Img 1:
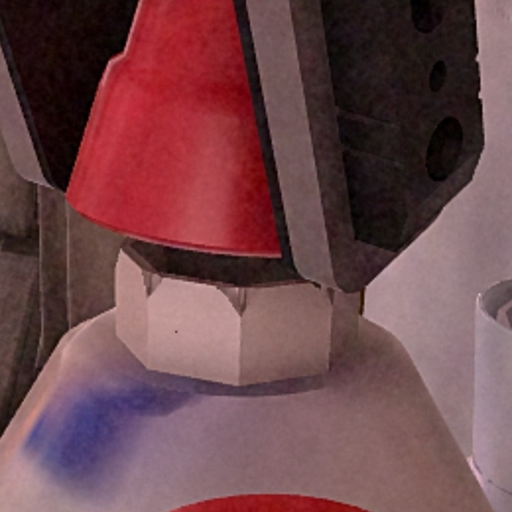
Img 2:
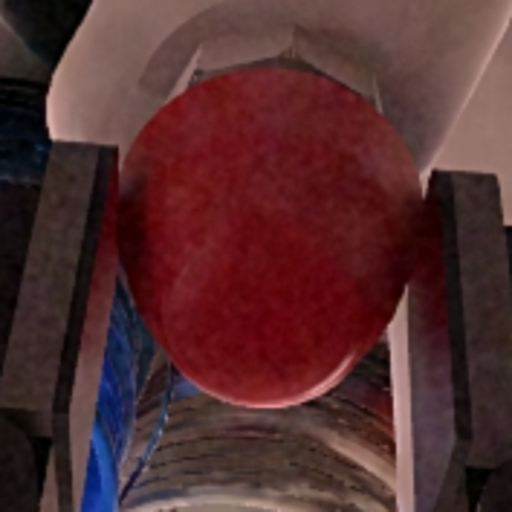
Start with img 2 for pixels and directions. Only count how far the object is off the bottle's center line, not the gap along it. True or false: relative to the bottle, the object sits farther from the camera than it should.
True
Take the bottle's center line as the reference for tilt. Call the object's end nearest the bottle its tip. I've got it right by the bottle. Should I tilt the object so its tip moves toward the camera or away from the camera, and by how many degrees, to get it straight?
Tip toward the camera, 6°
